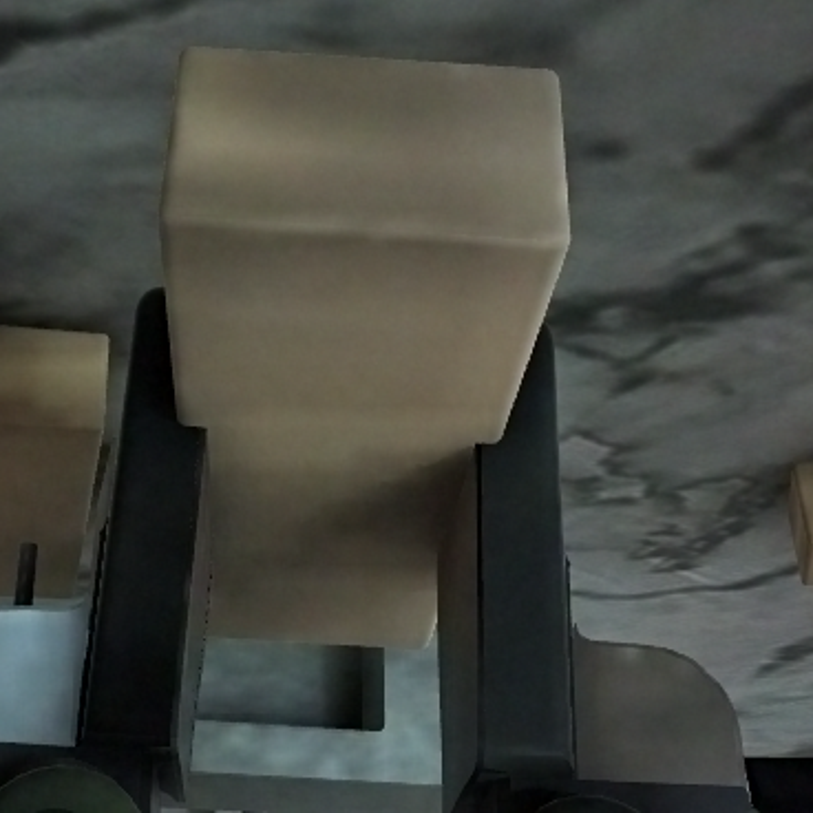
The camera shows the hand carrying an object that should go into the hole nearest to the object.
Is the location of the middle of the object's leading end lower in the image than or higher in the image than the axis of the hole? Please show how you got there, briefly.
Leading end at [315, 582], hole at [291, 663]
Gap along the axis ≈ 57.9 mm
Pushed straight in, it lands at [227, 701]
Its miss has a component of 42.0 px down in the image
Scale that way ≈ 6.68 px/mm
Offset = 42.0 / 6.68 = 6.3 mm
Final answer: lower
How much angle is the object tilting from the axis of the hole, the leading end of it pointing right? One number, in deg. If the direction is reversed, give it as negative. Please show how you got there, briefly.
Leading end at [315, 582]
50 mm back along its center line: [343, 347]
If it were straight, that would be at [458, 387]
The difference has a component of 111.7 px left
At about 12.28 px/mm, that's 111.7 / 12.28 = 9.1 mm
Its tail end leans asin(9.1 / 50) = 10° that way, so its leading end points right
Final answer: 10
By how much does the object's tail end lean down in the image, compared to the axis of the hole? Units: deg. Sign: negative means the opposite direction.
-3
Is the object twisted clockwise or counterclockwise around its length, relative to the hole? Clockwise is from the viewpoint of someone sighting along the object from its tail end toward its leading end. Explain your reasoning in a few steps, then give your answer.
Across its leading end, its midline runs from [202, 575] to [428, 588]
Matched to the hole, that would run from [202, 579] to [428, 584]
So it's rolled about 2° clockwise
Final answer: clockwise
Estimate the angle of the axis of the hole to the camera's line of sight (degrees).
19 degrees
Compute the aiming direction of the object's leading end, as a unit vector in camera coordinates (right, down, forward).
[-0.05, 0.53, 0.85]
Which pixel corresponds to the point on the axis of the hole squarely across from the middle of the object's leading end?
[397, 535]
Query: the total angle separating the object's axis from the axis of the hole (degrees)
11 degrees
